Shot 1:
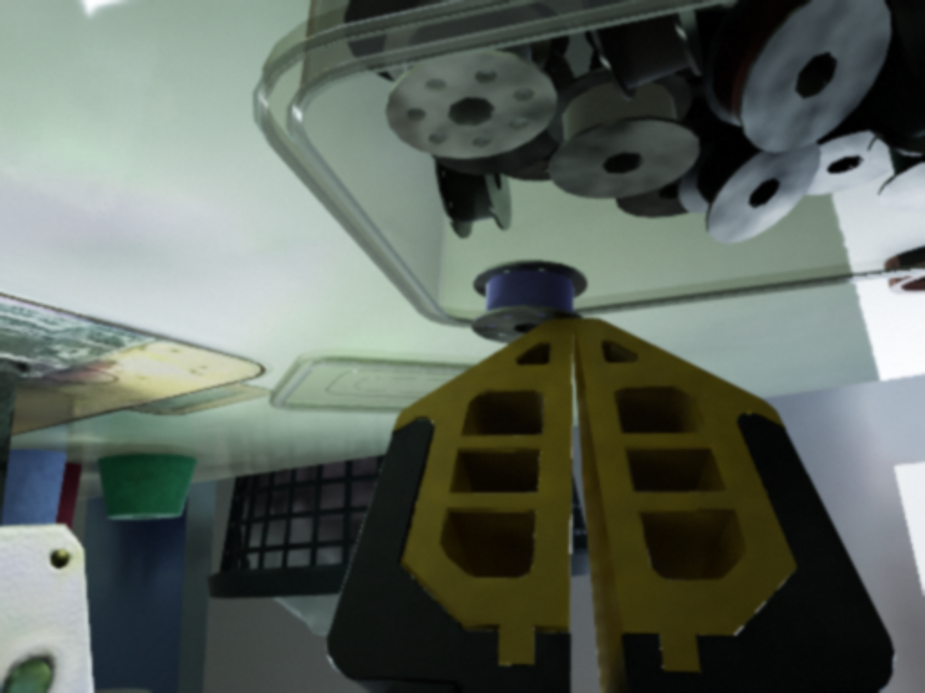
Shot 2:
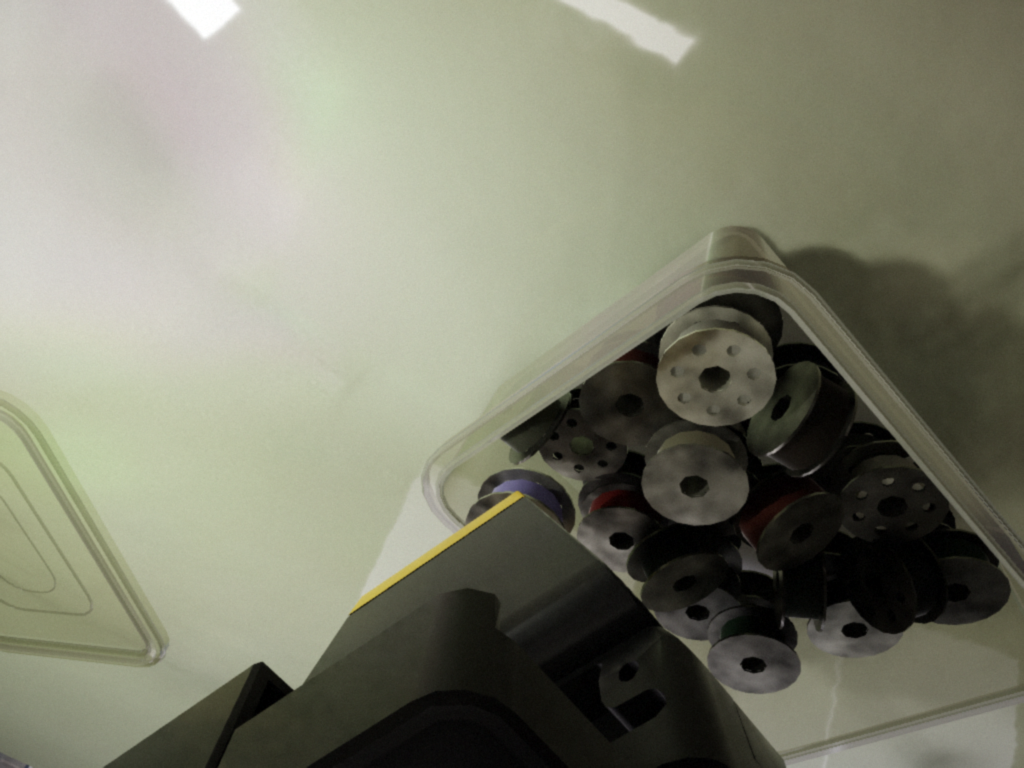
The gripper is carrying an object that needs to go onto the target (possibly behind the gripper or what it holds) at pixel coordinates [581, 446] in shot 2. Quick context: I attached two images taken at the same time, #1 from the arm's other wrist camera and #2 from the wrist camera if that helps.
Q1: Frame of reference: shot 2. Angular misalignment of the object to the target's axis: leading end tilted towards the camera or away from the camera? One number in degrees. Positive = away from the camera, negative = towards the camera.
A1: 4

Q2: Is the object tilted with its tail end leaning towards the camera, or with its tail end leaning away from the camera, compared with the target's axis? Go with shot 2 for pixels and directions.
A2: Towards

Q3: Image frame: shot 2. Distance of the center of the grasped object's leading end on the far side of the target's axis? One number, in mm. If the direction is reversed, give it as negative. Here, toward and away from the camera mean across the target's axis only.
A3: 1.4

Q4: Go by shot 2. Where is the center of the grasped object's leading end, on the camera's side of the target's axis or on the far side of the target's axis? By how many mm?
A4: Far side, 1.4 mm

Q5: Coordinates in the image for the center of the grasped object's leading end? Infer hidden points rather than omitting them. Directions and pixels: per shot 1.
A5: (529, 283)

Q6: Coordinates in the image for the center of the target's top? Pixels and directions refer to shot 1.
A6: (547, 152)

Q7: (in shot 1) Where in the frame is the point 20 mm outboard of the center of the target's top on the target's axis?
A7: (557, 252)

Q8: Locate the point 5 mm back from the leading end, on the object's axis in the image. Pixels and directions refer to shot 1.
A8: (529, 308)

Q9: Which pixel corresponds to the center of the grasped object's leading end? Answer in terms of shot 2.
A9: (526, 508)

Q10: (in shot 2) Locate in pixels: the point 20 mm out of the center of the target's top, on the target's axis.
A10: (568, 505)

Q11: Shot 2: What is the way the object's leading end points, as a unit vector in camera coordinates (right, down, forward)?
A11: [0.26, -0.48, 0.84]

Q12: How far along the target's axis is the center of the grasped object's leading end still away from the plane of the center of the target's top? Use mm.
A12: 22.6 mm

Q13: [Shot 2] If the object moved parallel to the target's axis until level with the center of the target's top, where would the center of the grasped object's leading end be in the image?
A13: (545, 441)

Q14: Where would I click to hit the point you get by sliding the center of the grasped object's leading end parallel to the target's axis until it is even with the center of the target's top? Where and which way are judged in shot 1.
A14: (519, 174)

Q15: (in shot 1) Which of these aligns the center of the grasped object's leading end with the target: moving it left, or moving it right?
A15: Right

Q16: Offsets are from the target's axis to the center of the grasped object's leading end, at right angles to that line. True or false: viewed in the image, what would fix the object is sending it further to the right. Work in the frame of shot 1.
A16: True
